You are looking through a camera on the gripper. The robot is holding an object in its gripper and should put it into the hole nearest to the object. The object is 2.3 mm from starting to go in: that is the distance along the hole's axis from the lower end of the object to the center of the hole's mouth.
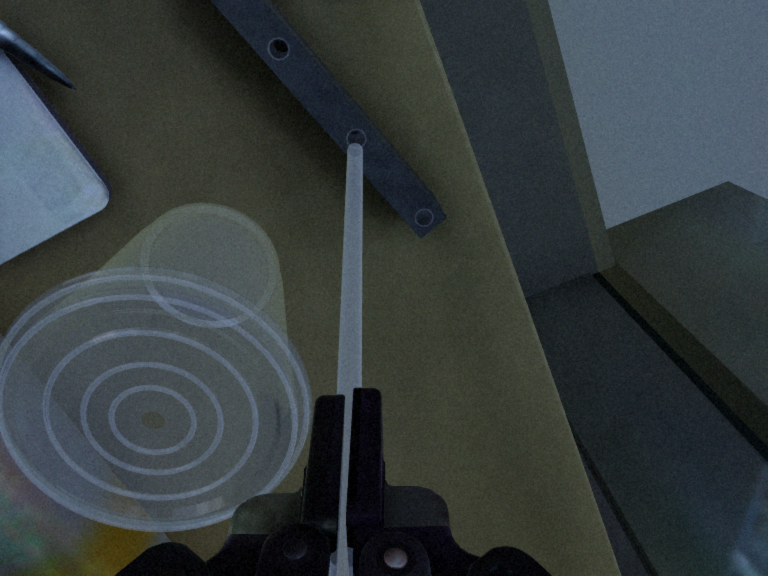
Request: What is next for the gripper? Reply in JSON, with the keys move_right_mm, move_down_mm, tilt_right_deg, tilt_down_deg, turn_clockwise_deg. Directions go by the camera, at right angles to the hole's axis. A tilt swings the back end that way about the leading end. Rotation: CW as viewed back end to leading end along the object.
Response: {"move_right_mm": 0.7, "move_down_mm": -3.7, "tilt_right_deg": 4, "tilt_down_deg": -14, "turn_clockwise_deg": 0}
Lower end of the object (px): [355, 149]
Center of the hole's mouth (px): [356, 138]
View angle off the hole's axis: 12.7 degrees
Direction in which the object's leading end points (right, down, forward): [-0.02, -0.64, 0.77]
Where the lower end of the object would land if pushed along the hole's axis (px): [354, 148]
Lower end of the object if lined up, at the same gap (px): [356, 140]
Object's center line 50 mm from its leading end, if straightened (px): [363, 186]
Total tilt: 14.7 degrees
